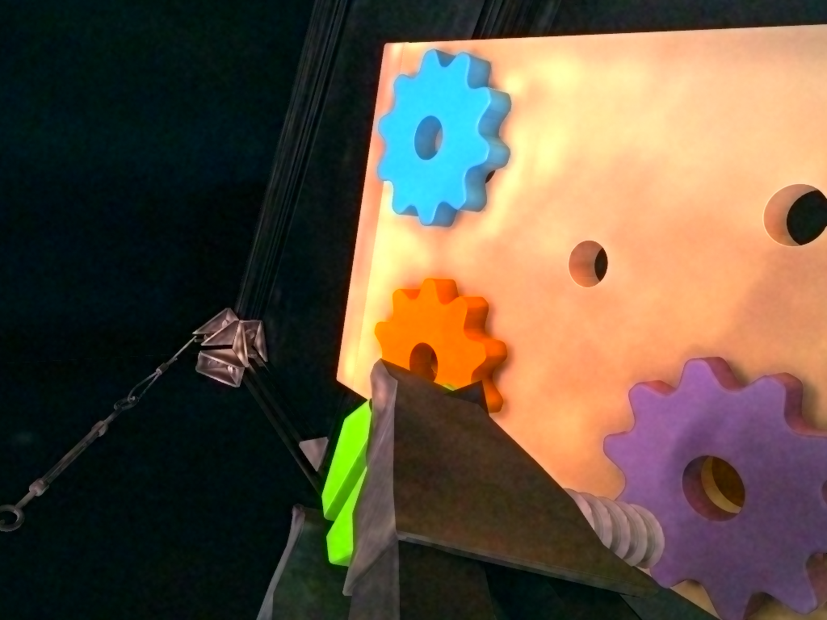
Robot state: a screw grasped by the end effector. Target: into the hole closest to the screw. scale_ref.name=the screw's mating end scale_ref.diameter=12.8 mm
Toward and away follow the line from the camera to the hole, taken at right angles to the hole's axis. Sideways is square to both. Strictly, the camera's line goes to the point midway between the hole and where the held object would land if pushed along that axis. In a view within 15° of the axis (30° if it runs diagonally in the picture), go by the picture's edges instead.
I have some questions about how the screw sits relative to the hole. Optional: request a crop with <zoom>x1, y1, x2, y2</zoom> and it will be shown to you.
<zoom>550, 380, 790, 620</zoom>
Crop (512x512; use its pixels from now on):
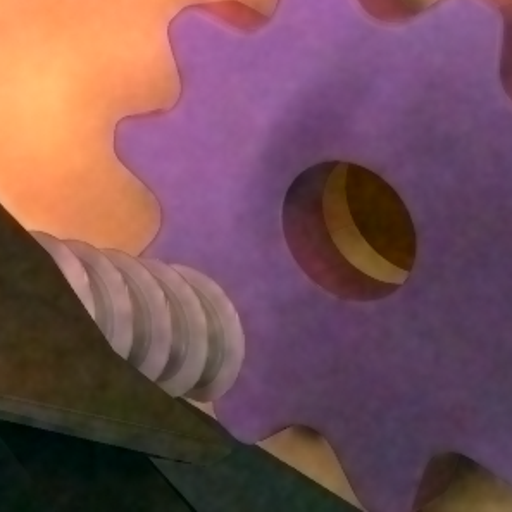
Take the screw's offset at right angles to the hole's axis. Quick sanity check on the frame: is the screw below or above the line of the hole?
Below
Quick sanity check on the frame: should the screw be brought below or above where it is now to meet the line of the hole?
Above
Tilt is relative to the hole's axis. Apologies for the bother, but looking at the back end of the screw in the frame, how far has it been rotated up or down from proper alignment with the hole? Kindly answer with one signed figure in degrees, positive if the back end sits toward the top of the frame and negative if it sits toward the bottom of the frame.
+23°
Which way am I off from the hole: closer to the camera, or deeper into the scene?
Deeper into the scene.
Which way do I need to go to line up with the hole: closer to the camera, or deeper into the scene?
Closer to the camera.
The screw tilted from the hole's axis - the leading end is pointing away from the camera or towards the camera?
Towards
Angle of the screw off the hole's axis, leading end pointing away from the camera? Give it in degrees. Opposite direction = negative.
-5
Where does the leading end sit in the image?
(204,337)
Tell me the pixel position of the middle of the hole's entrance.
(345,230)
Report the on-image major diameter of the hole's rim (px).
150 px
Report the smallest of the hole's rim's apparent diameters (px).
119 px
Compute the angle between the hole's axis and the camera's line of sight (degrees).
30 degrees
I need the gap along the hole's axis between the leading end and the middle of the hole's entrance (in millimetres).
24 mm
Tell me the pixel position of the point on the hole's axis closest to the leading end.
(210,280)
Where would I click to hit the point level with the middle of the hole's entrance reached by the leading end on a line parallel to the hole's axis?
(339,281)
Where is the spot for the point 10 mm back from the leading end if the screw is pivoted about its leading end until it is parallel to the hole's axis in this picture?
(137,364)
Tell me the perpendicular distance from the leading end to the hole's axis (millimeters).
5 mm
